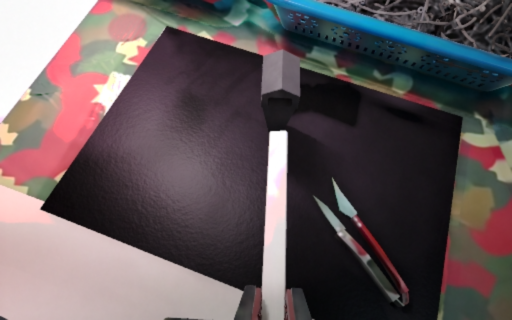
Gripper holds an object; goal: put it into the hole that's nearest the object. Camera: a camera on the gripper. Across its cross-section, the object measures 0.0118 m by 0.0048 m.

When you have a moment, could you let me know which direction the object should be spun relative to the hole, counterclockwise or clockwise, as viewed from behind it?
Clockwise
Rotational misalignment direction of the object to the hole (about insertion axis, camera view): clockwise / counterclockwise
counterclockwise
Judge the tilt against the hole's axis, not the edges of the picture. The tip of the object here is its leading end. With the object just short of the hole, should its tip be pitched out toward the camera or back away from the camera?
Out toward the camera
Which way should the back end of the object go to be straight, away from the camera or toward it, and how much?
Away from the camera, 9 degrees.
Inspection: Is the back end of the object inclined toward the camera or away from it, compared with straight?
The back end is inclined 9° toward the camera.
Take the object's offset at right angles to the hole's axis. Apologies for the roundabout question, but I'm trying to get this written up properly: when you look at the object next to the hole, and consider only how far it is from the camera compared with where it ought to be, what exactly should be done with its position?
Move it closer to the camera
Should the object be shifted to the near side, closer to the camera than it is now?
Yes
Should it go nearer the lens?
Yes
